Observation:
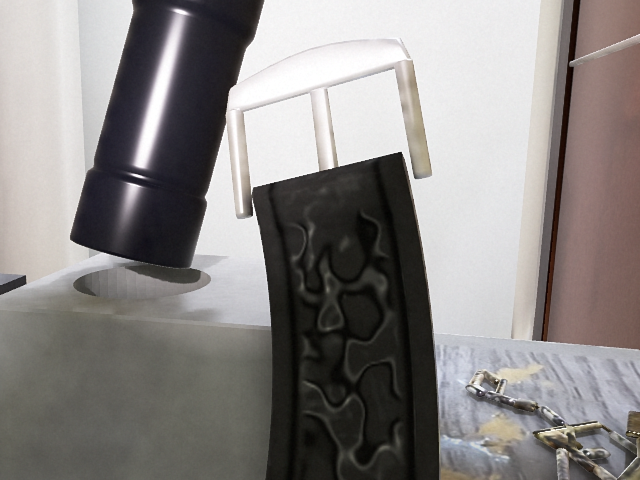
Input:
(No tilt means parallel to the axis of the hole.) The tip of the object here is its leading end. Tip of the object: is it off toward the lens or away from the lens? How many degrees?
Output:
Toward the lens, 6.8°
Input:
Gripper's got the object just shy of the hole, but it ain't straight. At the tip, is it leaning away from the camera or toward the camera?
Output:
Toward
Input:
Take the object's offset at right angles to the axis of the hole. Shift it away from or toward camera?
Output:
Toward
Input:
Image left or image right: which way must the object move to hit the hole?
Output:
Image right
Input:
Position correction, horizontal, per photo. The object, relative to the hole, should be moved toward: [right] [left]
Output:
Right
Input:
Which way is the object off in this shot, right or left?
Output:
It's off to the left.
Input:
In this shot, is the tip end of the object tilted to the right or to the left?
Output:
It's tilted to the left.
